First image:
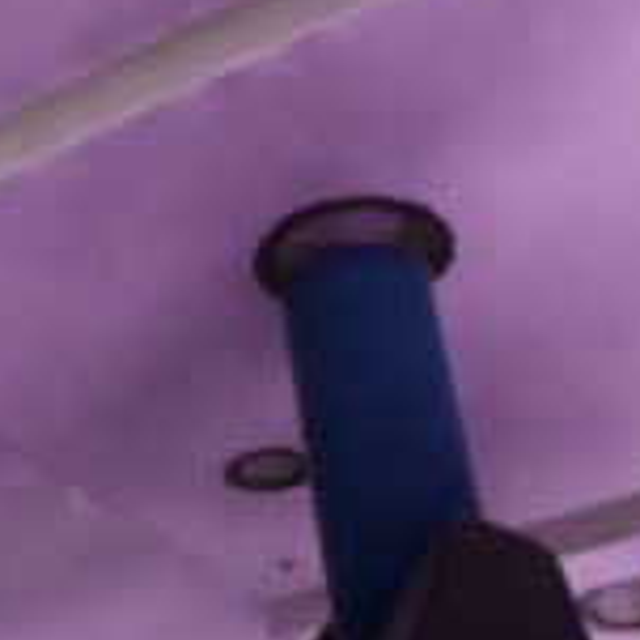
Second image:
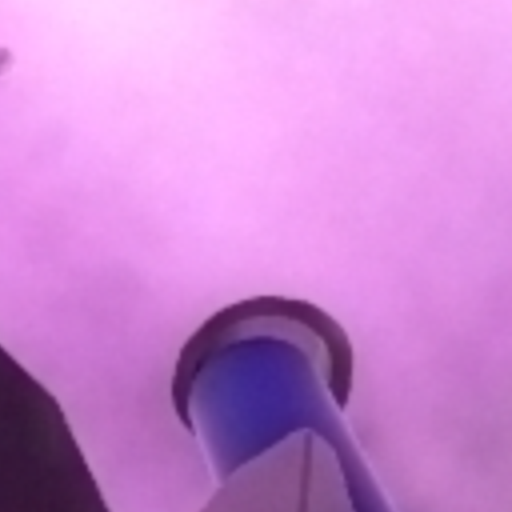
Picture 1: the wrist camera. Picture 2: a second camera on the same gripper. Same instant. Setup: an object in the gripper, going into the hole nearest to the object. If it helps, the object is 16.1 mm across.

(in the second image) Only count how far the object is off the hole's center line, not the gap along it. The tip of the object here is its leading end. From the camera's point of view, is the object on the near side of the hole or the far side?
The near side.
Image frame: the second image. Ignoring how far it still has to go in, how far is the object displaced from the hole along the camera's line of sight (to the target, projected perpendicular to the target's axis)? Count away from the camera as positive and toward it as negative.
-1 mm
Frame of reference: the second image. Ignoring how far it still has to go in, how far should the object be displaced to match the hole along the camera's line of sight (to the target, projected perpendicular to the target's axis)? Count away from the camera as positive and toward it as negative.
+1 mm
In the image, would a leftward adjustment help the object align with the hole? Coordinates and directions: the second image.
No
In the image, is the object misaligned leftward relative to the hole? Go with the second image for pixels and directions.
Yes
